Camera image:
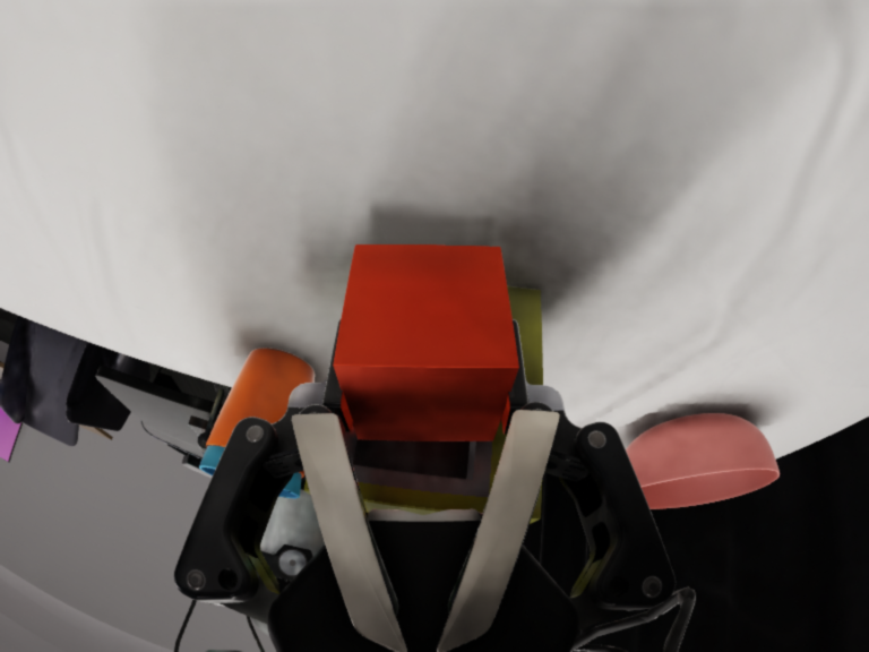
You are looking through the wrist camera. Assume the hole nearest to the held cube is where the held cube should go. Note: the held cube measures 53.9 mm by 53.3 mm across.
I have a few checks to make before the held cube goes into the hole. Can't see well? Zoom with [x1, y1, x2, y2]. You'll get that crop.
[270, 270, 540, 540]
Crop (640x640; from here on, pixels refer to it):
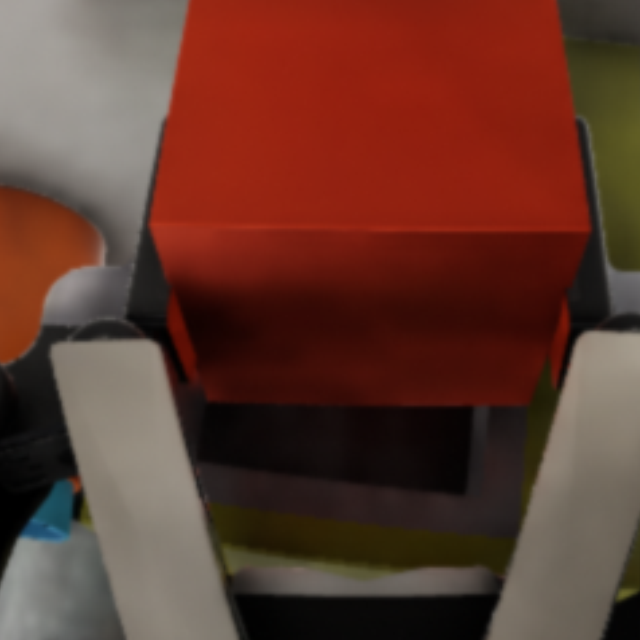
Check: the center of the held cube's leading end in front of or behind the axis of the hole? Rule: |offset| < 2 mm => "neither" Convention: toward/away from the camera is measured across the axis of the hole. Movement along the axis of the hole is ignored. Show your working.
Leading end at (370, 269), hole at (339, 331)
Gap along the axis ≈ 3.3 mm
Pushed straight in, it lands at (369, 276)
Its miss has a component of 54.2 px away from the viewer
Scale that way ≈ 5.12 px/mm
Offset = 54.2 / 5.12 = 10.6 mm
=> Behind
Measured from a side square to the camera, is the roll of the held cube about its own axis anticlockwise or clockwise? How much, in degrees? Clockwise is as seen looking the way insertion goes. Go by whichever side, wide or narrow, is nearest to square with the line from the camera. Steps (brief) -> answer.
Across its leading end, its midline runs from (220, 266) to (519, 269)
Square to the camera, that would run from (220, 266) to (519, 269)
So it's rolled about 0°
=> 0°
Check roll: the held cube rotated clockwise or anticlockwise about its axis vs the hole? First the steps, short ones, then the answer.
Across its leading end, its midline runs from (220, 266) to (519, 269)
Matched to the hole, that would run from (222, 252) to (520, 284)
So it's rolled about 6° anticlockwise
=> Anticlockwise
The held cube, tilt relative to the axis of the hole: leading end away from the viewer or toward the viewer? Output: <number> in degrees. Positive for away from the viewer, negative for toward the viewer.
-6
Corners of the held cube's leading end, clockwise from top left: (233, 149), (509, 152), (530, 405), (206, 402)
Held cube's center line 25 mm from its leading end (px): (370, 188)
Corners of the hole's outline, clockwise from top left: (217, 182), (502, 214), (481, 496), (159, 455)
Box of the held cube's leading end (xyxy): [206, 149, 530, 405]
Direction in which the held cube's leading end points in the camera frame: [-0.02, 0.62, 0.78]
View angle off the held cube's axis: 31°
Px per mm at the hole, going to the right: 5.6
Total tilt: 6°
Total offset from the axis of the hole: 12.0 mm
